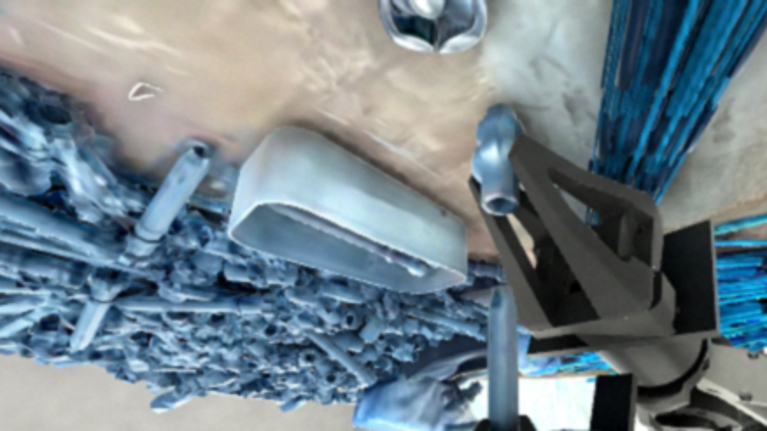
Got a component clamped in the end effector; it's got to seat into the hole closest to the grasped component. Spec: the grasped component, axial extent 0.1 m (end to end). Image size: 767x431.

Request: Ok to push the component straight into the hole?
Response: Yes. It's lined up and straight, so guide it straight in.

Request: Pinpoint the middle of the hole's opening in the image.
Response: (500, 205)

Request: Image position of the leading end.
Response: (502, 288)

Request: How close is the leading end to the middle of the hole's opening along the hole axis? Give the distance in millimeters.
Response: 34 mm

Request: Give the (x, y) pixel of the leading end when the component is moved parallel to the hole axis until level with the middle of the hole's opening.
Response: (501, 204)
